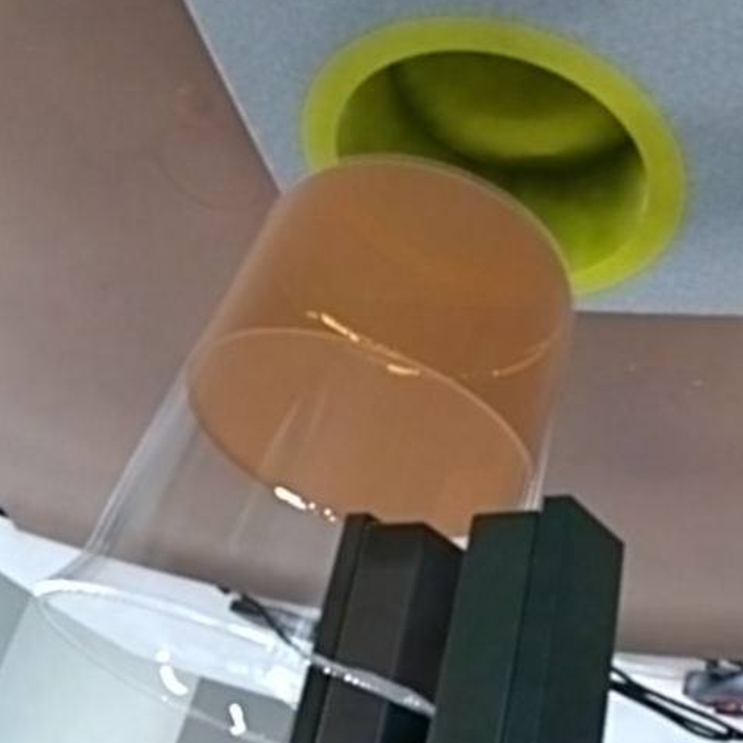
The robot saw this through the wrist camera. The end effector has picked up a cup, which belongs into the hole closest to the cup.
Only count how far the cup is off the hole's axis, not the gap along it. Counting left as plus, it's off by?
8.1 mm
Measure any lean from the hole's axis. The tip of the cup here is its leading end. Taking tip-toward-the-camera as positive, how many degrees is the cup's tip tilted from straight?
-6 degrees
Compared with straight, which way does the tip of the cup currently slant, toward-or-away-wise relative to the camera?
Away from the camera
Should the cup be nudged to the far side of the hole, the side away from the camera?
No
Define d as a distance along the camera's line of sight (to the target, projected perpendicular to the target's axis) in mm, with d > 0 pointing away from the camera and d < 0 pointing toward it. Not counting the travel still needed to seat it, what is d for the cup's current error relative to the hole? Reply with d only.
3.0
